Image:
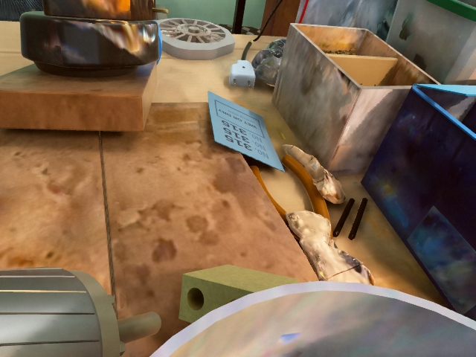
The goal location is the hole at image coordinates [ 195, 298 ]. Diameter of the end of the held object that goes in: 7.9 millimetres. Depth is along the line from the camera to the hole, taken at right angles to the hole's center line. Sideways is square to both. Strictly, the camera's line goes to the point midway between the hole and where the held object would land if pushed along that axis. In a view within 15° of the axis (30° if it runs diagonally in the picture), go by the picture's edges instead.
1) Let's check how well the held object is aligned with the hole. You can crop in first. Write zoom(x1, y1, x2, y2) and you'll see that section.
zoom(60, 197, 220, 357)
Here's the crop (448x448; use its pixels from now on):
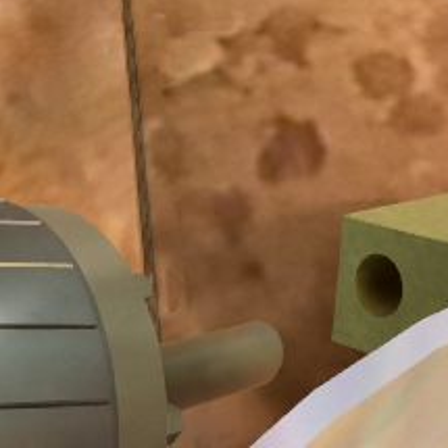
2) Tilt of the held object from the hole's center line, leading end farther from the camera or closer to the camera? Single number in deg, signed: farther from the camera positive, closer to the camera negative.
3
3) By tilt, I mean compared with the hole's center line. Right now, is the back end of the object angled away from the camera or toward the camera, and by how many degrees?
Toward the camera, 3 degrees
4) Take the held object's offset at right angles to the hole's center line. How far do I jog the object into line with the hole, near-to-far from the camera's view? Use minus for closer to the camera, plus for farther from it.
-6.0 mm
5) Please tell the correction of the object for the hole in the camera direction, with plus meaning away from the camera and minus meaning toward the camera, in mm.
-6.0 mm
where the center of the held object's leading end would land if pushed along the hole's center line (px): (355, 319)
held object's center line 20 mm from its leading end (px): (139, 385)
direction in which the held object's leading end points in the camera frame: [0.51, 0.17, 0.85]
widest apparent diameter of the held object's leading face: 64 px
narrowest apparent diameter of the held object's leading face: 44 px
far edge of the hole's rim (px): (356, 293)
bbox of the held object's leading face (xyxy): [242, 319, 286, 383]
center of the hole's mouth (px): (378, 285)
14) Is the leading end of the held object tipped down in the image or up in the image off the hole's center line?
down
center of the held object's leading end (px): (264, 351)
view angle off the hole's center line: 41 deg
